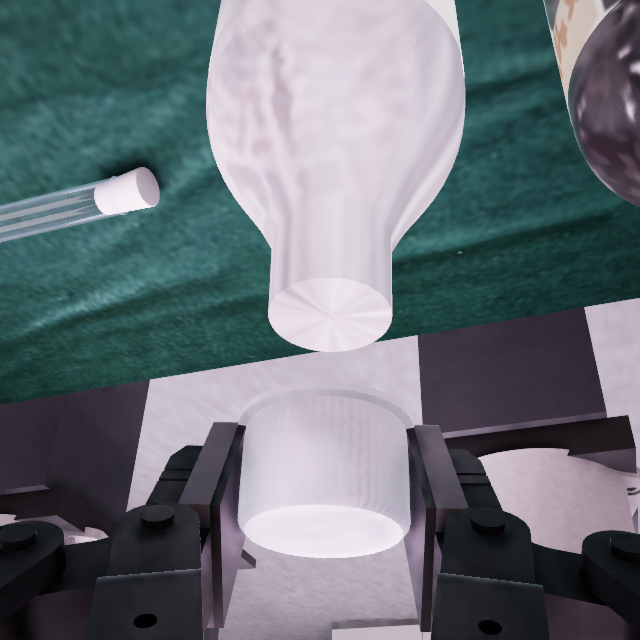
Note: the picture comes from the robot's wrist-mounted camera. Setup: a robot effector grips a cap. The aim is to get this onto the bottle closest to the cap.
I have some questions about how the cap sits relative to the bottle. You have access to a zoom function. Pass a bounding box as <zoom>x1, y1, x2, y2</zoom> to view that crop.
<zoom>170, 160, 550, 540</zoom>
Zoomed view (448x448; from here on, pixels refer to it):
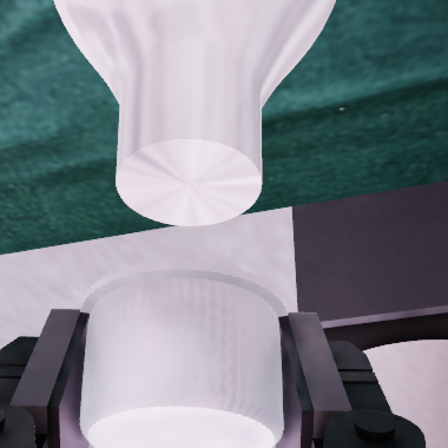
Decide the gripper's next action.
Shift the cap 4.8 mm toward the camera. Then guide it straight on.
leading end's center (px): (184, 311)
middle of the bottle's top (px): (188, 186)
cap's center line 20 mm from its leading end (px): (181, 427)
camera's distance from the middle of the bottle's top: 16.2 cm
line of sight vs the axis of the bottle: 54°
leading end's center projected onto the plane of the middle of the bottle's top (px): (187, 201)
